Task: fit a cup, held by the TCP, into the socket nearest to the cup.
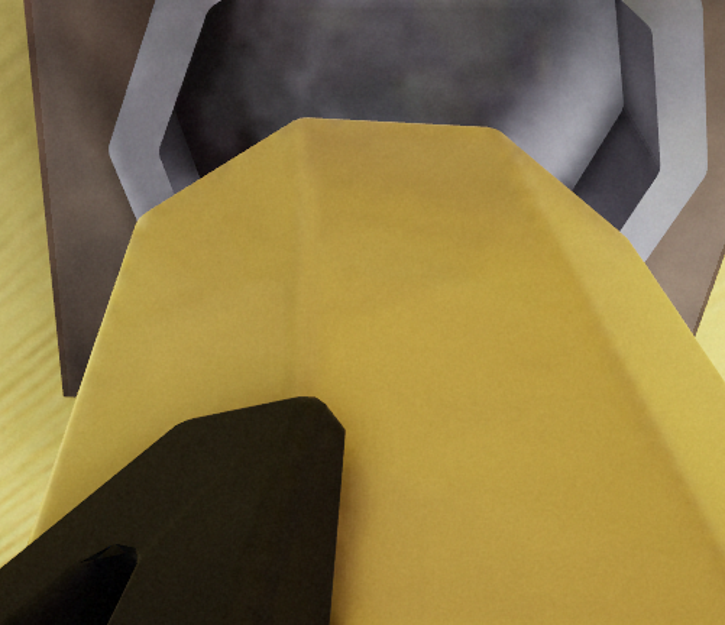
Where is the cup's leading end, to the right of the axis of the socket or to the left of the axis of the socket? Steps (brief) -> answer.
Leading end at (370, 371), socket at (413, 161)
Gap along the axis ≈ 34.6 mm
Pushed straight in, it lands at (353, 240)
Its miss has a component of 73.0 px left
Scale that way ≈ 5.98 px/mm
Offset = 73.0 / 5.98 = 12.2 mm
Final answer: Left

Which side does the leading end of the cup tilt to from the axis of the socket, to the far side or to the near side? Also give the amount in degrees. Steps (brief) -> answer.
If it were straight, the cup would be seen about 41° from end-on
It's seen about 32° from end-on
Its rear end leans 41 - 32 = 9° to the near side, so its leading end points to the far side
Final answer: Far side, 9 degrees

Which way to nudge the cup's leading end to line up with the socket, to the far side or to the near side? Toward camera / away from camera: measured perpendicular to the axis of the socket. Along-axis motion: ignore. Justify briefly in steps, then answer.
Leading end at (370, 371), socket at (413, 161)
Gap along the axis ≈ 34.6 mm
Pushed straight in, it lands at (353, 240)
Its miss has a component of 66.2 px to the far side
Scale that way ≈ 5.05 px/mm
Offset = 66.2 / 5.05 = 13.1 mm
Final answer: Near side

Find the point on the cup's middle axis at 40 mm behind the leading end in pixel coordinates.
(392, 558)

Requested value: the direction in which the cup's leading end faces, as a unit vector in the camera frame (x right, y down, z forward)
[-0.02, -0.49, 0.87]

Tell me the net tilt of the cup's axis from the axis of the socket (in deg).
9 degrees
